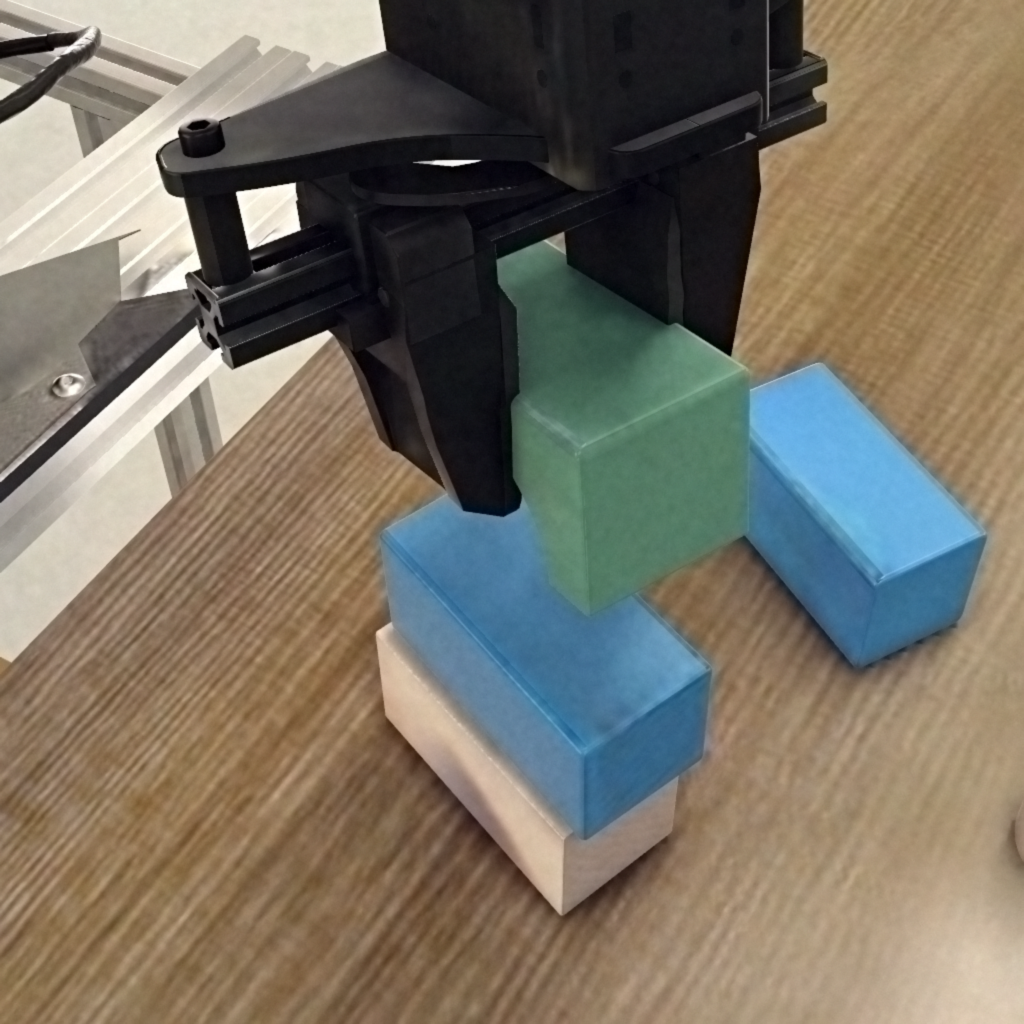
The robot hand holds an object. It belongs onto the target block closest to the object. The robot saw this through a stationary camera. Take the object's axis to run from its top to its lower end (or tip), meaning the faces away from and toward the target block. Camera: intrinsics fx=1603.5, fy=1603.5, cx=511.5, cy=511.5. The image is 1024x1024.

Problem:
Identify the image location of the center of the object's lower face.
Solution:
(554, 480)
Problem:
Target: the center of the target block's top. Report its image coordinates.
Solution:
(539, 595)
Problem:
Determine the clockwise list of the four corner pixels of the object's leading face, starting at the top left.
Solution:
(379, 432), (525, 366), (751, 534), (589, 620)
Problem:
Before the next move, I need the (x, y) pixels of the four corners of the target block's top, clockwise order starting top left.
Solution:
(373, 529), (503, 459), (719, 667), (582, 756)
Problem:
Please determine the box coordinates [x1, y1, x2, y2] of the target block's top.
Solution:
[373, 459, 719, 756]
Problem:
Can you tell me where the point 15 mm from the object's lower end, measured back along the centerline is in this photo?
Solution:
(545, 403)
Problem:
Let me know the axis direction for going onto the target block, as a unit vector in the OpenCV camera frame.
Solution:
[0.02, 0.67, 0.74]
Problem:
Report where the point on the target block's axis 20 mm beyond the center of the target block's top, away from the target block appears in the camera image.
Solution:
(539, 521)
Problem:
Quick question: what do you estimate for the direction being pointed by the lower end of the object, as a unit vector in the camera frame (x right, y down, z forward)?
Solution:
[0.10, 0.78, 0.62]
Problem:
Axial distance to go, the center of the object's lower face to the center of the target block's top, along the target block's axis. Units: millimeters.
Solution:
34.2 mm
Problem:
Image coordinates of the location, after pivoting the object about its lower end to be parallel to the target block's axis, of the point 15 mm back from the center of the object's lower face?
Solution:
(554, 413)
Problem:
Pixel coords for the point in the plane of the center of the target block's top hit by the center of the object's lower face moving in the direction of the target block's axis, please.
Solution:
(553, 612)
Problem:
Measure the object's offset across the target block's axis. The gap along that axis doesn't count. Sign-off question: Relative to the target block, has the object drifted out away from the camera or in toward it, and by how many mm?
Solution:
In toward the camera, 3.8 mm
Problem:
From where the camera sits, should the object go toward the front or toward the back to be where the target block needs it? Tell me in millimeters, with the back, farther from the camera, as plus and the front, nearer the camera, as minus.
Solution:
+3.8 mm
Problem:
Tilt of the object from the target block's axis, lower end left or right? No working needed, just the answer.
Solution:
Right
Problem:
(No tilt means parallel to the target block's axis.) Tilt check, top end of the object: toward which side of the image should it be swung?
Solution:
Right
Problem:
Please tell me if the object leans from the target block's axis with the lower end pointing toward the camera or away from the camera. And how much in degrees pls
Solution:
10° toward
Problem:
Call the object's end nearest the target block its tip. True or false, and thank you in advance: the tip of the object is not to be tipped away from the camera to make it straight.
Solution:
False
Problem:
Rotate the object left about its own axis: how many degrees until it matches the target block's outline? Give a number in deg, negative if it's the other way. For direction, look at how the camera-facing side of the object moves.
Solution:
-3
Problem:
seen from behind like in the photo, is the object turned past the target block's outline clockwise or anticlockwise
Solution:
clockwise
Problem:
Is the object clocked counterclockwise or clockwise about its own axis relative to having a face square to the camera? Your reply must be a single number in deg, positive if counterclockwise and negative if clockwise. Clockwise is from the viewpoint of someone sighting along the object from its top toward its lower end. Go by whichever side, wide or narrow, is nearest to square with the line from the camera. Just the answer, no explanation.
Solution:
31
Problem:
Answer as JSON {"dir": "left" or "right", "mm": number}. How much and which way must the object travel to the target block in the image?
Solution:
{"dir": "left", "mm": 2.5}
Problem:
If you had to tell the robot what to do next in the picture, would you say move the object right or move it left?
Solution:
I'd say move it left.
